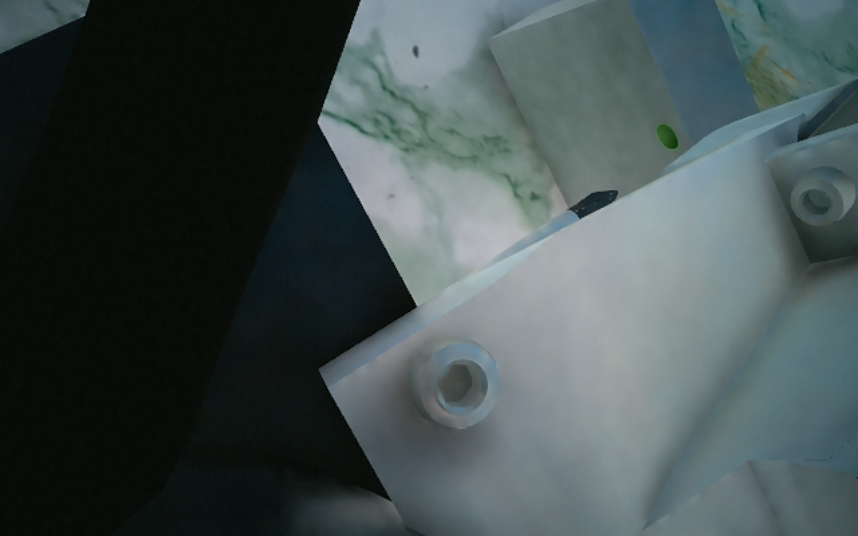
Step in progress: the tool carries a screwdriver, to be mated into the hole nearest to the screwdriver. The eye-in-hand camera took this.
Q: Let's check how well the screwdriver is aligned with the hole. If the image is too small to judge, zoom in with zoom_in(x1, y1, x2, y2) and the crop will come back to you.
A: zoom_in(530, 80, 730, 280)
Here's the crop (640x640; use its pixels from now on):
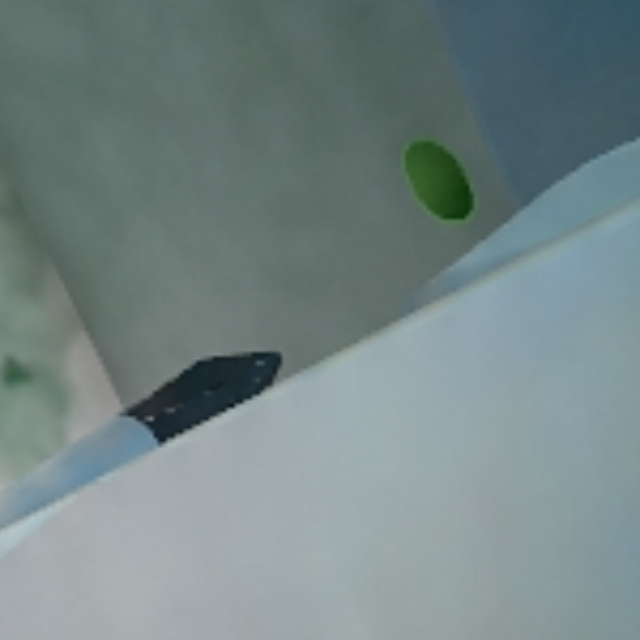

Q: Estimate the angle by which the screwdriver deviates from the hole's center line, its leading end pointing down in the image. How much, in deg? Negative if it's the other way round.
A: 1

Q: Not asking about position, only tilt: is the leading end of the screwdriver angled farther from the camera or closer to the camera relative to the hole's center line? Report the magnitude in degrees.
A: farther, 10°

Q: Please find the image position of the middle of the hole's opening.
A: (438, 181)

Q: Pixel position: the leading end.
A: (277, 357)

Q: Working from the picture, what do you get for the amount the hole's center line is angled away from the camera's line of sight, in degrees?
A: 57°

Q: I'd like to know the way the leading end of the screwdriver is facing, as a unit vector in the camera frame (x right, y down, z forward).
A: [0.76, -0.48, 0.43]

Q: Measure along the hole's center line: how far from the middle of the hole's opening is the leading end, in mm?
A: 19.6 mm

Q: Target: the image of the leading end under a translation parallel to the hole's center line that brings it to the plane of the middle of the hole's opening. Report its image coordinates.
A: (473, 223)

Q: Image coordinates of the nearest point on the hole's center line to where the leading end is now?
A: (242, 313)
